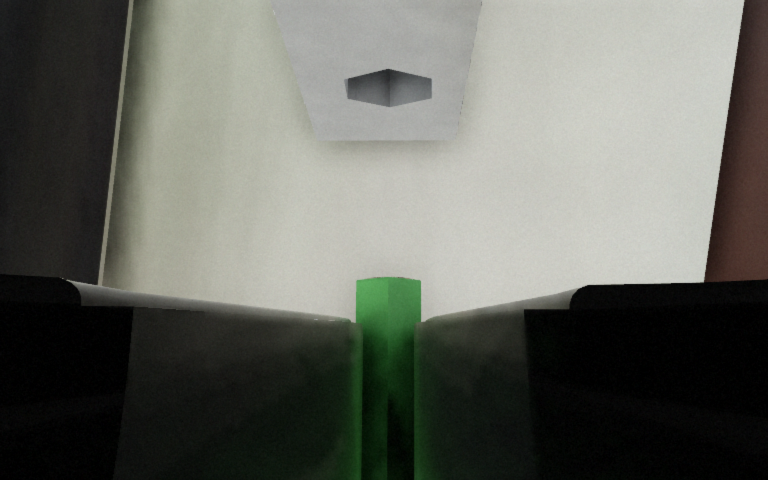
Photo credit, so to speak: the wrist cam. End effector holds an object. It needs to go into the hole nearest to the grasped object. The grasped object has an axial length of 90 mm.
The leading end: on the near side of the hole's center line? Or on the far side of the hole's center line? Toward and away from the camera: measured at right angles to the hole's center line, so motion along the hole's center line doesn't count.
Near side
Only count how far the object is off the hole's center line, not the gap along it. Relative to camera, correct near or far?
Far
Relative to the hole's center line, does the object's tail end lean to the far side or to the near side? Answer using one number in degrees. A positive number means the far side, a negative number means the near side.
-1
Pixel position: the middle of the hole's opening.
(389, 89)
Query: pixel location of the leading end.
(389, 281)
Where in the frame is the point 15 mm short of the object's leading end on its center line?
(388, 426)
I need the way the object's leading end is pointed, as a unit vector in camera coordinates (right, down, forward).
[0.01, -0.97, 0.22]
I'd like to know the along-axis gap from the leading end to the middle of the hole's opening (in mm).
22.7 mm
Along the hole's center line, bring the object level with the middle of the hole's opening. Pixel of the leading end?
(390, 83)
